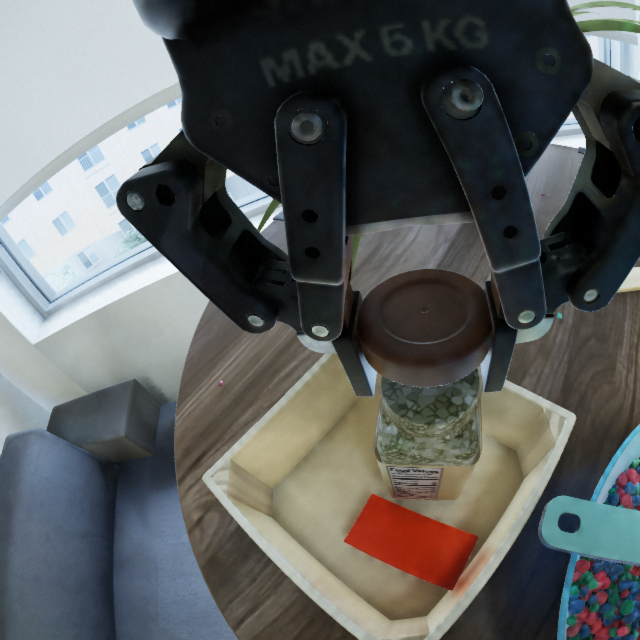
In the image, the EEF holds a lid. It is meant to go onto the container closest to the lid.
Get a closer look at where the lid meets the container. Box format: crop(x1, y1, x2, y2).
crop(320, 220, 590, 490)
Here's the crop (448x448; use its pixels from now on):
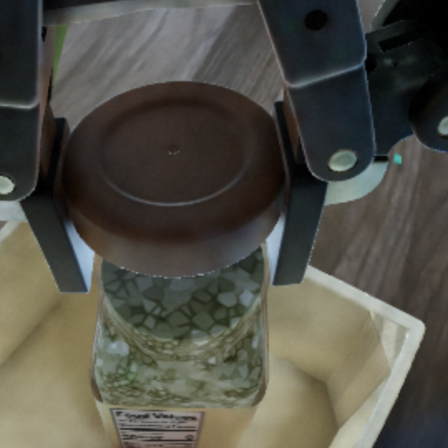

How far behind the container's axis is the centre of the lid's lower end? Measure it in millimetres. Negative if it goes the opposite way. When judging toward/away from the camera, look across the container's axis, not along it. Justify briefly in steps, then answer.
Bottom at (175, 188), container at (183, 261)
Gap along the axis ≈ 8.4 mm
Pushed straight on, it lands at (176, 213)
Its miss has a component of 48.4 px away from the viewer
Scale that way ≈ 3.93 px/mm
Offset = 48.4 / 3.93 = 12.3 mm
=> 12.3

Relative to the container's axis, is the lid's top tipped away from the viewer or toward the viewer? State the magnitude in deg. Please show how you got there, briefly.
If it were straight, the lid would be seen about 40° from end-on
It's seen about 43° from end-on
Its top leans 43 - 40 = 3° away from the viewer, so its bottom points toward the viewer
=> away, 3°
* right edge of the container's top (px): (272, 257)
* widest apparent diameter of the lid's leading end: 216 px
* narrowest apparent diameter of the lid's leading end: 160 px
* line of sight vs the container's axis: 32°
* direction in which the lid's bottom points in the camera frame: [0.26, 0.71, 0.65]
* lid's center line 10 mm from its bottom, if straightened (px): (173, 154)
